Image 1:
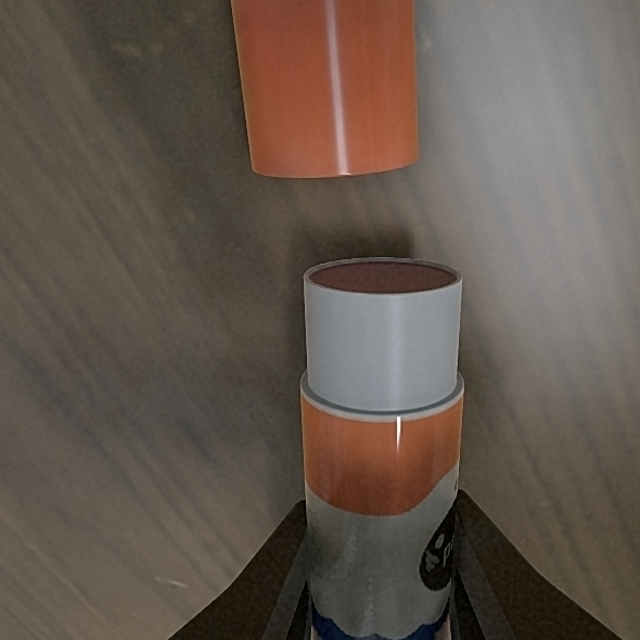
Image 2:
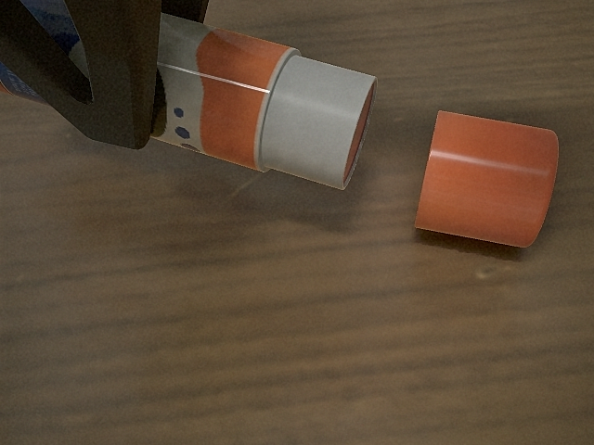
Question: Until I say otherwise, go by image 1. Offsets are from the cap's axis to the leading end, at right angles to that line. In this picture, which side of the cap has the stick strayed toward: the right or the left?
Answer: It has strayed toward the right.

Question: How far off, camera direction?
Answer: 14.6 mm too close to the camera.

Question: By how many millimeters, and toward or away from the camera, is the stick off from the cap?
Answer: 14.6 mm toward the camera.

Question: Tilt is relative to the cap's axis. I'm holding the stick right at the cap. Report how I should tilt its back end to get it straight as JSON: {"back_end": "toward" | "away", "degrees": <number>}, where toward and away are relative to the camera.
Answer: {"back_end": "away", "degrees": 6}

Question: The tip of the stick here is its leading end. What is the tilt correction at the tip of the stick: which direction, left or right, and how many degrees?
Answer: Left, 3°
